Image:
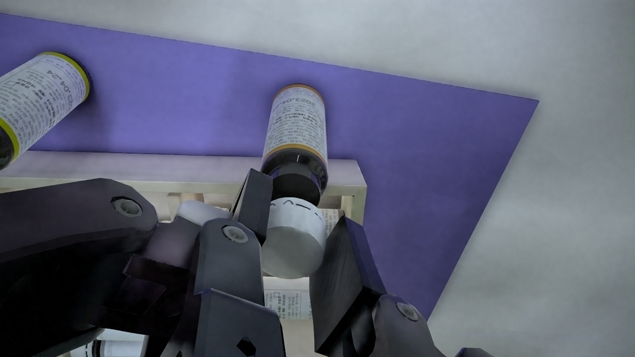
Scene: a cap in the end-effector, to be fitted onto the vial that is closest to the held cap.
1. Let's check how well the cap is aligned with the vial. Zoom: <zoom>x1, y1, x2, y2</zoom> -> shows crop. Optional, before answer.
<zoom>250, 170, 370, 290</zoom>
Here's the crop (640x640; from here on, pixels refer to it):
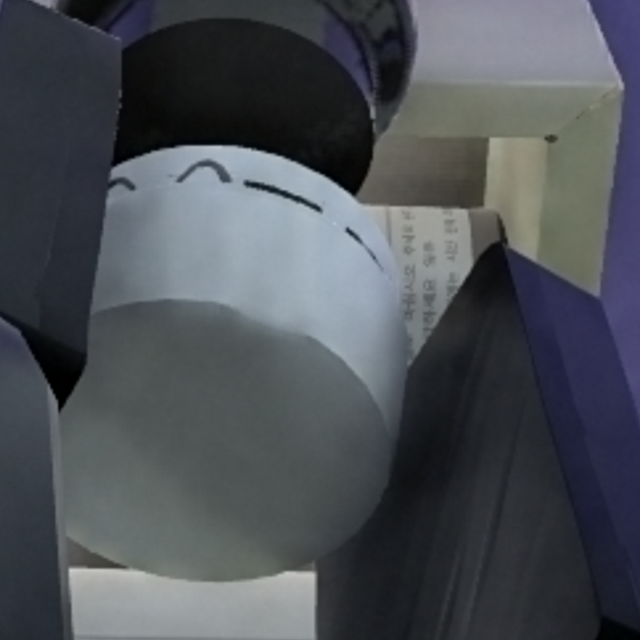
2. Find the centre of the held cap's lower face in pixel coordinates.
(223, 284)
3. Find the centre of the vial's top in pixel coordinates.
(227, 140)
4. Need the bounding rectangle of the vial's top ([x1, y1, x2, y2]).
[80, 17, 374, 255]
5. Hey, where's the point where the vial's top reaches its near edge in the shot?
(234, 16)
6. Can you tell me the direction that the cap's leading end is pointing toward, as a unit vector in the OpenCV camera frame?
[0.06, -0.57, 0.82]
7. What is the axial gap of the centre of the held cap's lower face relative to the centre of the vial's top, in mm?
10.9
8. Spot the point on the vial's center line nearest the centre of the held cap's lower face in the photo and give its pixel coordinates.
(219, 253)
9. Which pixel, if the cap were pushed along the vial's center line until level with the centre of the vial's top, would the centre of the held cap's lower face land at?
(230, 170)
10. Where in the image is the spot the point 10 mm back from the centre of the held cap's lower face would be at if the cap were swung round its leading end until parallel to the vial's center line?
(216, 404)
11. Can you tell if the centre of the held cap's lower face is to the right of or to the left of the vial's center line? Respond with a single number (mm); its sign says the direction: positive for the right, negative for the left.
0.4
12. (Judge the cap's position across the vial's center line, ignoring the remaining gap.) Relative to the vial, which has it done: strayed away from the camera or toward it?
away
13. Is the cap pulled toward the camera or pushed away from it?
pushed
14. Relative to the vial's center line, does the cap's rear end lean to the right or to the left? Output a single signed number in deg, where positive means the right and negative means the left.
-4
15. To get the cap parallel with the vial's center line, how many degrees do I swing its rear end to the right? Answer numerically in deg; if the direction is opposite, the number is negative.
4
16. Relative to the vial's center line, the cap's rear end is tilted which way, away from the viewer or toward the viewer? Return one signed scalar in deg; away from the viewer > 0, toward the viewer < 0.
1
